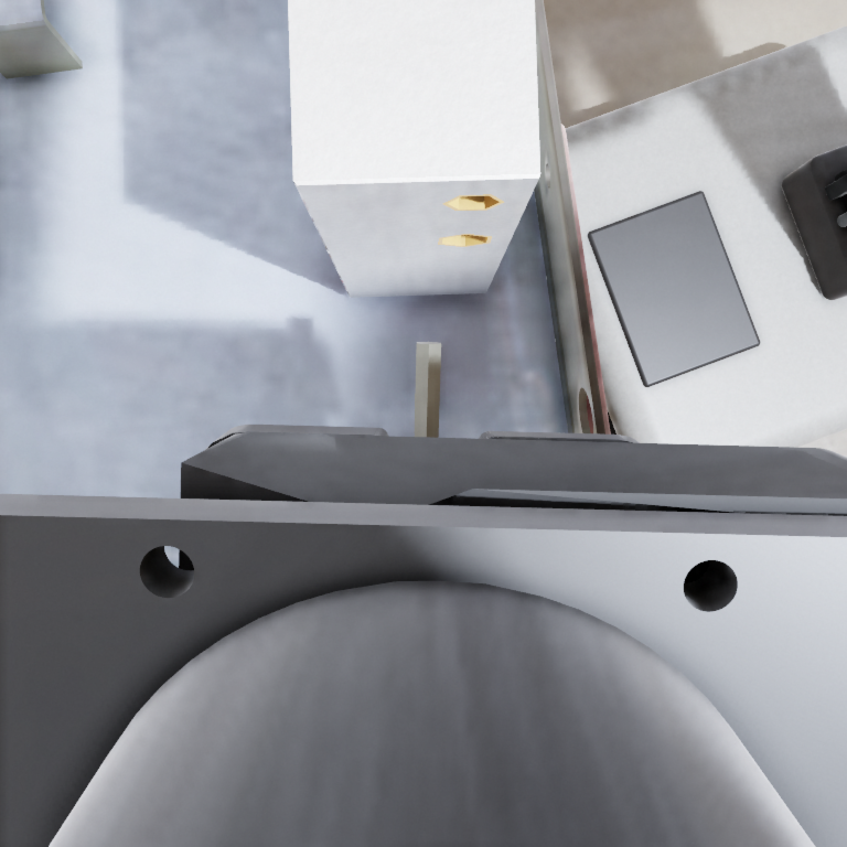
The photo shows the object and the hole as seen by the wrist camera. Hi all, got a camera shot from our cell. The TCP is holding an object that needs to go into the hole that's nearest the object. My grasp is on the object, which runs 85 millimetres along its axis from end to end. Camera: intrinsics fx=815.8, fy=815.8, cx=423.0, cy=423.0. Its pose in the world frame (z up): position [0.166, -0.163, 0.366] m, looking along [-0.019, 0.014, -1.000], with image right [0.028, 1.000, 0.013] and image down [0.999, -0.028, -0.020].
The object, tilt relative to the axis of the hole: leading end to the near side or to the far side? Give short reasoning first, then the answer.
If it were straight, the object would be seen about 83° from end-on
It's seen about 95° from end-on
Its tail end leans 95 - 83 = 12° to the far side, so its leading end points to the near side
Answer: near side

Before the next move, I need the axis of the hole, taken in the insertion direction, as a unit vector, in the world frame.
[-1.00, 0.00, 0.00]

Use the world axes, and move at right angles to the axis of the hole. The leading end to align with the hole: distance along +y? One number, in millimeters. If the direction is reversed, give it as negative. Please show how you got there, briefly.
Move right ≈ 7.4 mm, along [0.00, 1.00, 0.05]
Move to the far side ≈ -1.4 mm, along [0.00, 0.05, -1.00]
y: 7.4 × 1.0 + -1.4 × 0.05 = 7.3 mm
Answer: 7.3

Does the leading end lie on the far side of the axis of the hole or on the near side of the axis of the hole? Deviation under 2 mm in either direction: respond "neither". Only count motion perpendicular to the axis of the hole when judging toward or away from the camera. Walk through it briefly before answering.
Leading end at (428, 342), hole at (464, 240)
Gap along the axis ≈ 18.8 mm
Pushed straight in, it lands at (425, 243)
Its miss has a component of 1.7 px to the far side
Scale that way ≈ 1.27 px/mm
Offset = 1.7 / 1.27 = 1.3 mm
Answer: neither

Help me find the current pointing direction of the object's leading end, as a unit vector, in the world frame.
[-0.98, 0.07, 0.21]

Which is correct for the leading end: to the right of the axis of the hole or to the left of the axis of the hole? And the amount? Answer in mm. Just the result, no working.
7.4 mm left

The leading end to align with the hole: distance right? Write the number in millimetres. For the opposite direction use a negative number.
7.4

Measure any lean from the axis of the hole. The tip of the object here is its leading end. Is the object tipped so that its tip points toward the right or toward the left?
Its tip points toward the right.

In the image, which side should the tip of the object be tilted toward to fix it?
Left
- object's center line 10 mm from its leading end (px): (426, 395)
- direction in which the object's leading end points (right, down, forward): [0.04, -0.98, -0.19]
